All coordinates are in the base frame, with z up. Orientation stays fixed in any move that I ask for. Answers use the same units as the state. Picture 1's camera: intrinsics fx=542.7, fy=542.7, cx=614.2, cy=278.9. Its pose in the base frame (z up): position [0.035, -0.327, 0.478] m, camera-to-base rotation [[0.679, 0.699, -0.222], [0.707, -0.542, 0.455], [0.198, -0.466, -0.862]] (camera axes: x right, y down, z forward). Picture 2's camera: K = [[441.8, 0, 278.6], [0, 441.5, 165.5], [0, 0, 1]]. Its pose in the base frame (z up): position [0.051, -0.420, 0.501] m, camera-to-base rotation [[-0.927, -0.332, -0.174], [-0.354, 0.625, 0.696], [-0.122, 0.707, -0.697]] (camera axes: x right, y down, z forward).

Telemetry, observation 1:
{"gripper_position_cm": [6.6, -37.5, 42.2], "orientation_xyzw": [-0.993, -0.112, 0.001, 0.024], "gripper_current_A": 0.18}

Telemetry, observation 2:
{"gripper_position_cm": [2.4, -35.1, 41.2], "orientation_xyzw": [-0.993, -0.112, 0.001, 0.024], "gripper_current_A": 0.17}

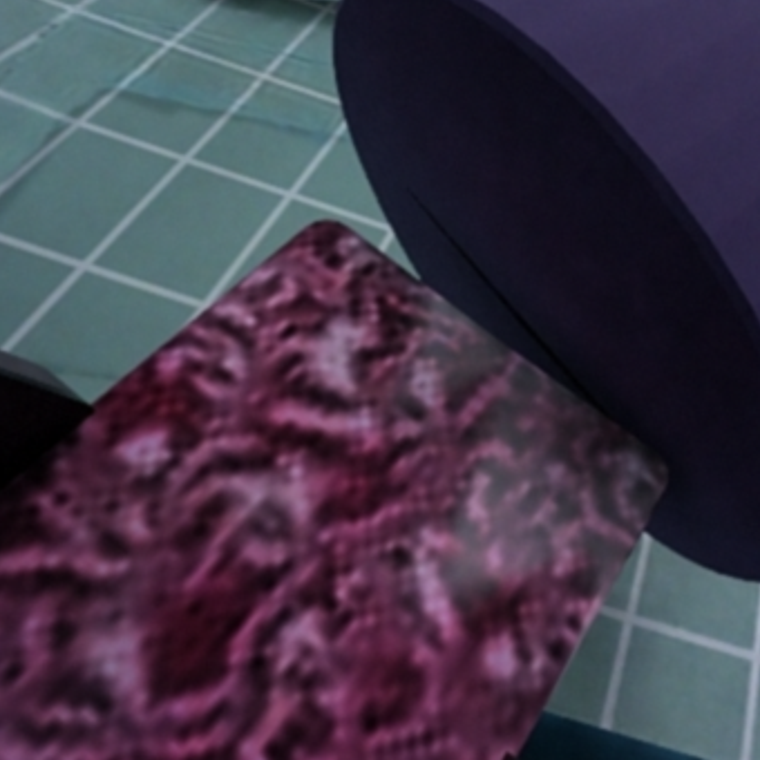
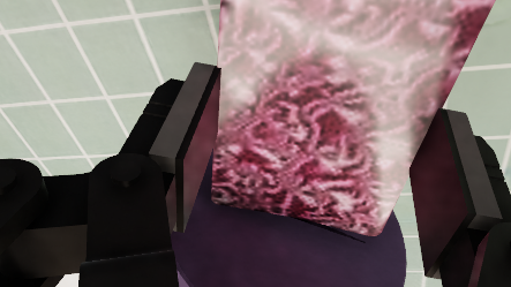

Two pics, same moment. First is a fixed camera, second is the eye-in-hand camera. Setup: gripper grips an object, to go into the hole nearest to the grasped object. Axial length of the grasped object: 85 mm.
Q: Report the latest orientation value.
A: [-0.993, -0.112, 0.001, 0.024]
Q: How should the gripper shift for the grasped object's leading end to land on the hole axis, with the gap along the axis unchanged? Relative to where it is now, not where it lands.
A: [-0.1, 0.0, -0.6]
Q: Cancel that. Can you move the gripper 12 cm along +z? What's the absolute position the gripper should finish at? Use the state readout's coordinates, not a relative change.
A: [2.4, -35.1, 53.2]
